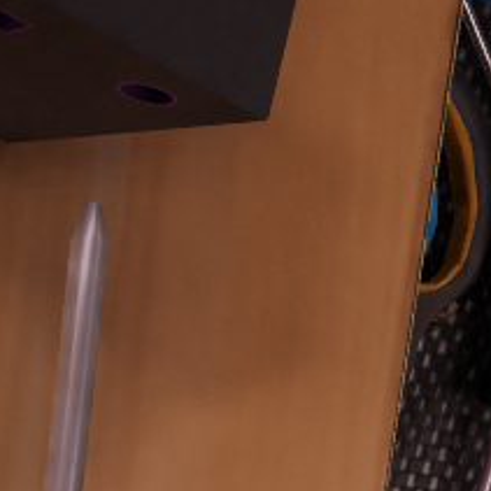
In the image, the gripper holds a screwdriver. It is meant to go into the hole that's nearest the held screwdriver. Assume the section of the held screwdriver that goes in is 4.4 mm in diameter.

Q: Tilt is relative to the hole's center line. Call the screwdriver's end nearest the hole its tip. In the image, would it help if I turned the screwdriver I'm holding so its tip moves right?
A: Yes
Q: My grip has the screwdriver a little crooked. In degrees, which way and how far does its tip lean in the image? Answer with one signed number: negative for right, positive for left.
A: 6°
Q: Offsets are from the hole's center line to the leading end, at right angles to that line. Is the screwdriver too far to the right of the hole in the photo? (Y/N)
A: N
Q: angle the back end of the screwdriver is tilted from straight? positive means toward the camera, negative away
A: +7°
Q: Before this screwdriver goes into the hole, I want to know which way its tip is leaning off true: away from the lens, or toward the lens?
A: Away from the lens
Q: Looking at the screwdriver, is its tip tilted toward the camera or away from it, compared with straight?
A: away
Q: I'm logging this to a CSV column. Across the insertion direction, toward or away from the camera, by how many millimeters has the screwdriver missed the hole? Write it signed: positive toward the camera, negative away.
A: 5.1
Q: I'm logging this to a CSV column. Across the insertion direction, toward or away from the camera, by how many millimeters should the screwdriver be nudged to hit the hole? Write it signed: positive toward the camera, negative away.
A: -5.1
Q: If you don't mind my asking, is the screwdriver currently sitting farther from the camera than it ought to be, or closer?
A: closer
